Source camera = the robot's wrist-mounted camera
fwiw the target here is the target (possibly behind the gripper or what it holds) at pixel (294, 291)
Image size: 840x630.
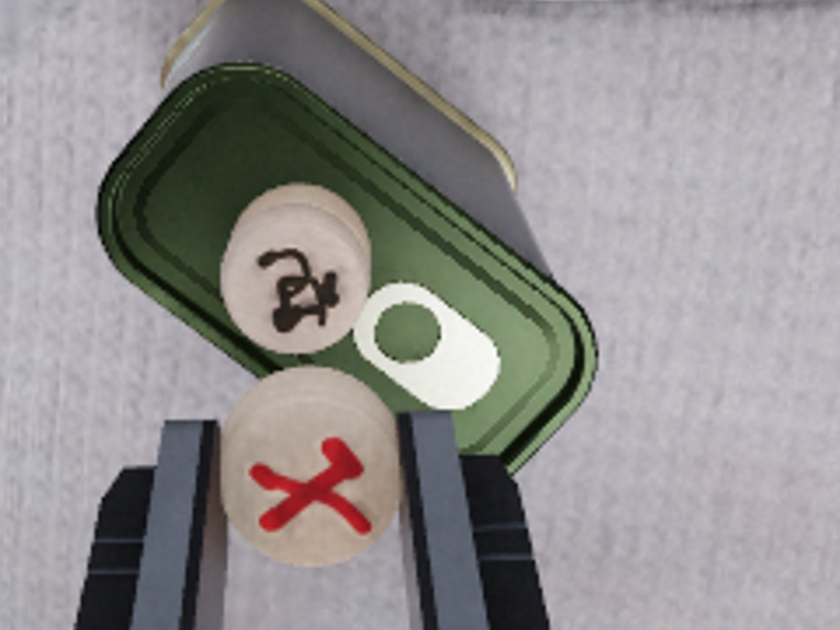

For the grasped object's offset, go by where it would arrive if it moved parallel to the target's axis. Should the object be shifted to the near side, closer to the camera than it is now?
Yes
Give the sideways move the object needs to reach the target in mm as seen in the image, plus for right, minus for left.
-3.0 mm
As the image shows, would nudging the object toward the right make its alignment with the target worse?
Yes
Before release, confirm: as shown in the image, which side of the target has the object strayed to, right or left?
Right
